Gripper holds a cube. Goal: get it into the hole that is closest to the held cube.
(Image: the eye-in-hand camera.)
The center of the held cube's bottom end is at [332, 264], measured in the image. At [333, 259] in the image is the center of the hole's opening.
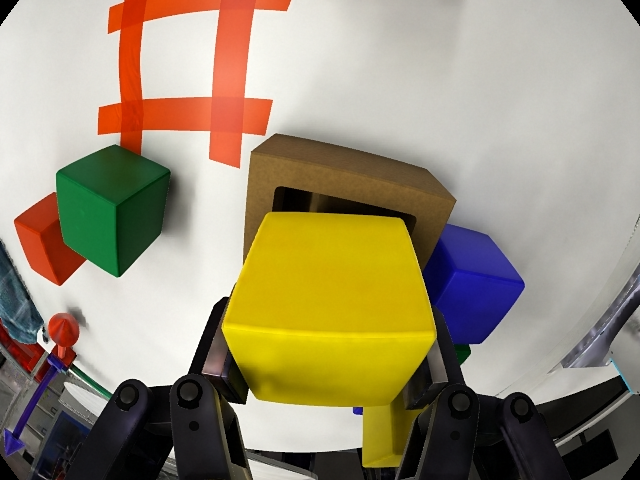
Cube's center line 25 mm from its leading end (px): [331, 314]
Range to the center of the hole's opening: 10.9 cm
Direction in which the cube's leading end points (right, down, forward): [0.04, -0.60, 0.80]
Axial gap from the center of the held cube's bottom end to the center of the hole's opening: 2.7 mm
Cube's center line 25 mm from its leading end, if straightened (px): [330, 310]
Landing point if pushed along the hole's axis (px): [332, 260]
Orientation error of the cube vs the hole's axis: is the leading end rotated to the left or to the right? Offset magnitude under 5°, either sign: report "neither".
neither
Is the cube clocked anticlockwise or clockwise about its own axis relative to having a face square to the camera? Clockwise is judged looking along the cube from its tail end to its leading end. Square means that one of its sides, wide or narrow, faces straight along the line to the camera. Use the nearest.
Clockwise
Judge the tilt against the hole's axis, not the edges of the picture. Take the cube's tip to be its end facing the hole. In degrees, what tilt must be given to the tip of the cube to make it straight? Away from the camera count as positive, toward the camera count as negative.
+5°
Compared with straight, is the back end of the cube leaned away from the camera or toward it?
Away from the camera
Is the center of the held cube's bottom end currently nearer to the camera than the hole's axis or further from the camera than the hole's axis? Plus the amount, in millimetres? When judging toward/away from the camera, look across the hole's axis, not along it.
0.6 mm further
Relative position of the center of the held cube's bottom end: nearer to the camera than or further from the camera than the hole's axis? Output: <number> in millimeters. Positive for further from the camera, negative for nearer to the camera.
0.6
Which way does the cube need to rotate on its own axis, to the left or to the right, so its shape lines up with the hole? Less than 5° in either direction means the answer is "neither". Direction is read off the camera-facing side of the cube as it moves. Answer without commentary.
Right
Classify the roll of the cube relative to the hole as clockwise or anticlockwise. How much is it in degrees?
10° anticlockwise
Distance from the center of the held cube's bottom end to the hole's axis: 0.7 mm
